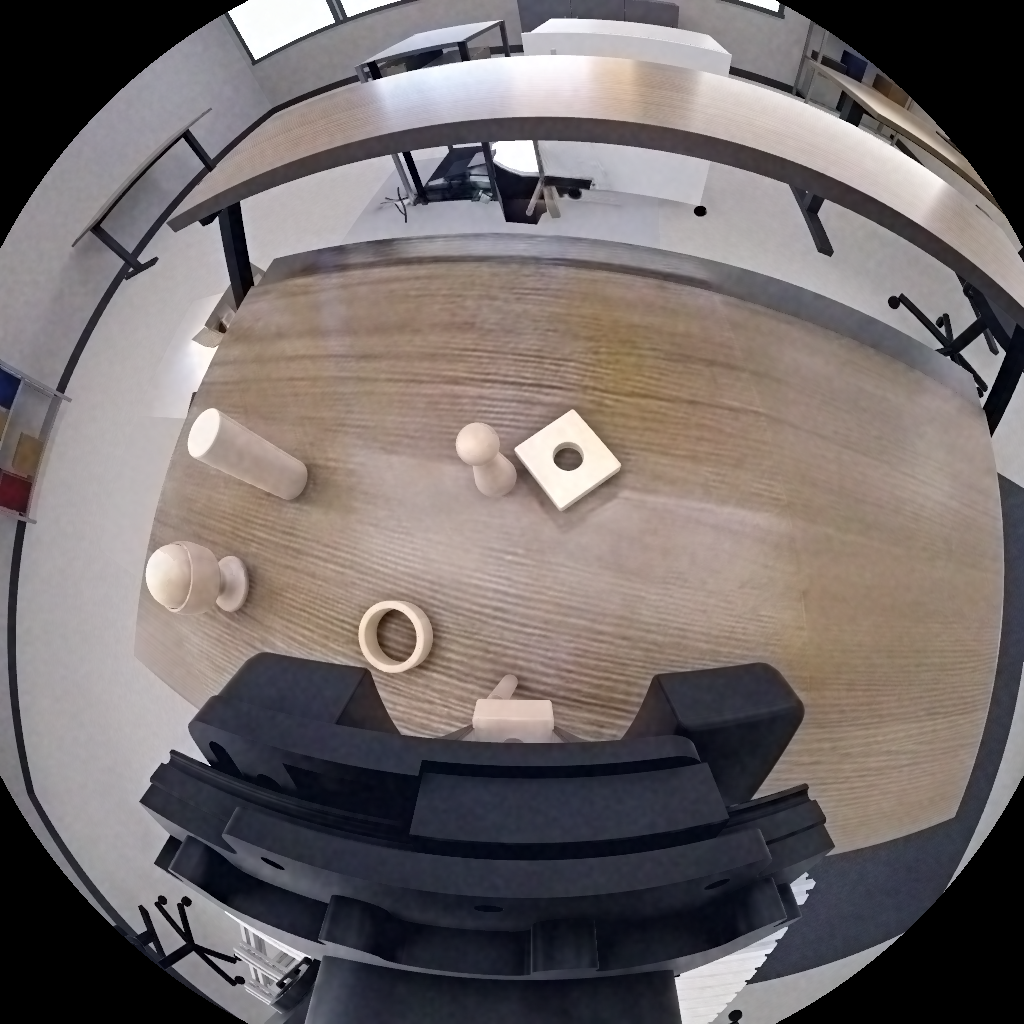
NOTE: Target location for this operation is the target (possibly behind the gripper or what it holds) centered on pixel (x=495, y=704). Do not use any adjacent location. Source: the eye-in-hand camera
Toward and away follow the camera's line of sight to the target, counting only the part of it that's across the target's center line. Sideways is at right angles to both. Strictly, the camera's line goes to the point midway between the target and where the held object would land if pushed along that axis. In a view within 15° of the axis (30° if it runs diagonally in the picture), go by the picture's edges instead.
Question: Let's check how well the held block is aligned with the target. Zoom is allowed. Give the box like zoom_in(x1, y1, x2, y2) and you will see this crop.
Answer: zoom_in(460, 680, 570, 790)
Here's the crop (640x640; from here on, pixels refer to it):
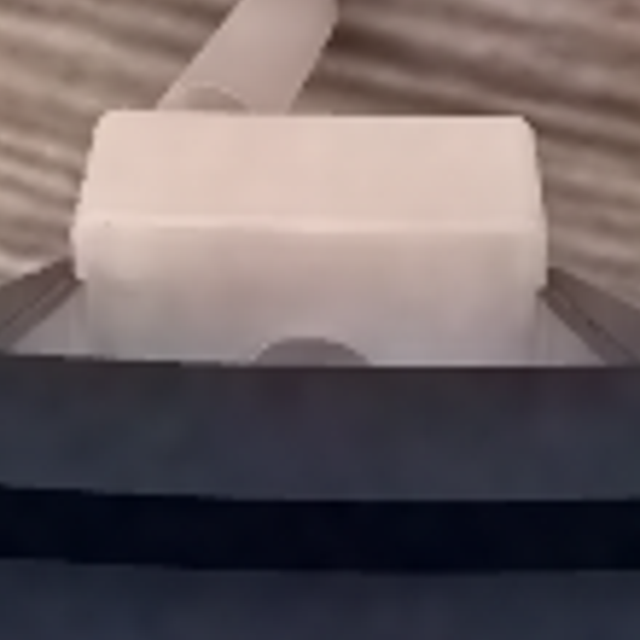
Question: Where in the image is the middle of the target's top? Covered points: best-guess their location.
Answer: (204, 139)
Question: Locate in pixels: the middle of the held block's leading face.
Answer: (312, 283)
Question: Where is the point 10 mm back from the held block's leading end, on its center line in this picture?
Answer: (309, 359)
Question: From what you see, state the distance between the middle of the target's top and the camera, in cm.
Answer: 17.7 cm
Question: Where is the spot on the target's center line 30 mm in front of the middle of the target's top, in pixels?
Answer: (121, 258)
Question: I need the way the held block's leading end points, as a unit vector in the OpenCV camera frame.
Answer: [0.03, -0.02, 1.00]
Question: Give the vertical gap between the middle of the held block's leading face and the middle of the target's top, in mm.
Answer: 7
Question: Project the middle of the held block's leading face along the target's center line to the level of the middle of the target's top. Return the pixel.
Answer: (324, 255)
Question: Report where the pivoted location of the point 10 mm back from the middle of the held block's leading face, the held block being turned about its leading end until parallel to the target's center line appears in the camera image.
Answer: (294, 328)
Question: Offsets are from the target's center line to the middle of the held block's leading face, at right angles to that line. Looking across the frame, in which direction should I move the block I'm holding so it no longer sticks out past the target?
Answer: To the left.
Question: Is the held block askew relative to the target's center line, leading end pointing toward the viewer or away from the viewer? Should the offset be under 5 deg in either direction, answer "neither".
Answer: Toward
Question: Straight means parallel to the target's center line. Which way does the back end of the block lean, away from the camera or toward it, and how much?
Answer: Away from the camera, 10.2 degrees.
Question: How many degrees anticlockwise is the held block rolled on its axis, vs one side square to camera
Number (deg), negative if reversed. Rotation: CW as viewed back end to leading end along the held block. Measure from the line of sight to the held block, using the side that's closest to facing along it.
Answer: 1.6
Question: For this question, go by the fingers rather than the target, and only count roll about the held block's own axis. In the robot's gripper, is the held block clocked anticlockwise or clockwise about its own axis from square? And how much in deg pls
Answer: 0.5 deg anticlockwise
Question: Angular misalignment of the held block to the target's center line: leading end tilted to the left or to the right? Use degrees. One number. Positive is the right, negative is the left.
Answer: -11.1
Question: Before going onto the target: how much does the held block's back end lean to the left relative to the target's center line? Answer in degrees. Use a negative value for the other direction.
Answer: -11.1
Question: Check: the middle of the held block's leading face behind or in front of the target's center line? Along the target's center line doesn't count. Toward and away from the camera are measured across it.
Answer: Behind
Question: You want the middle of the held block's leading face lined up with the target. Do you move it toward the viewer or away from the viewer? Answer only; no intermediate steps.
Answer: Toward
